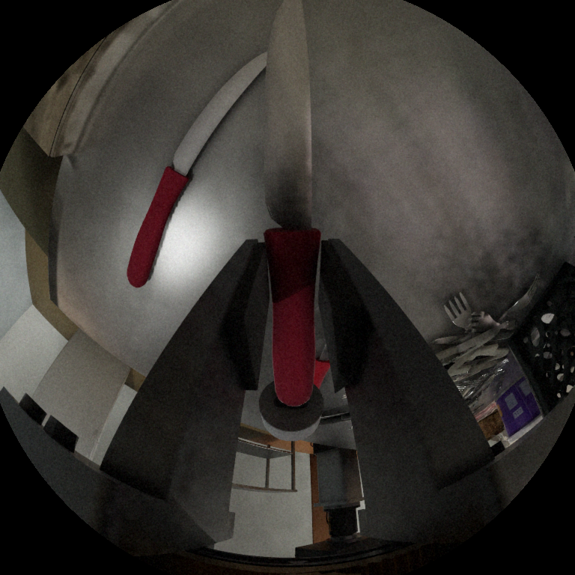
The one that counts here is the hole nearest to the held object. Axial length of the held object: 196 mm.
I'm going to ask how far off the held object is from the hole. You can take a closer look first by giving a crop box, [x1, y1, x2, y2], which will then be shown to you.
[230, 320, 380, 470]
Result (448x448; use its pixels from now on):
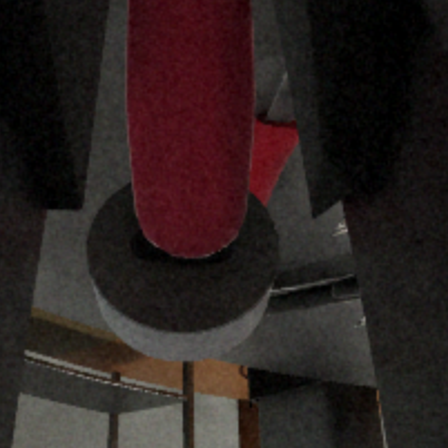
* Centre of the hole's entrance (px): (183, 245)
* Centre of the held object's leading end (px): (190, 247)
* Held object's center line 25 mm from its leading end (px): (191, 178)
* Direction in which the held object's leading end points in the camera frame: [0.02, 0.87, 0.50]
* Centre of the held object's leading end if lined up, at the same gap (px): (183, 236)
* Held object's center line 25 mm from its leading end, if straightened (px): (192, 185)
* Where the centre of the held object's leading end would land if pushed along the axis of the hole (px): (190, 256)
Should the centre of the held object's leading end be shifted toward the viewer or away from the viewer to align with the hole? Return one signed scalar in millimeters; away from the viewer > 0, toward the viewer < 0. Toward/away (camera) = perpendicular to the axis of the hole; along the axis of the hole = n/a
2.7
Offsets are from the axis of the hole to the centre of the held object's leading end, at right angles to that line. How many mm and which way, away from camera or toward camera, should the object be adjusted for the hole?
2.7 mm away from the camera.
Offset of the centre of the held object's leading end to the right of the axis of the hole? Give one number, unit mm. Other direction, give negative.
1.5
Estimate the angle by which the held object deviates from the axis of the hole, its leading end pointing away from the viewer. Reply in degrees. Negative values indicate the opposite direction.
-3
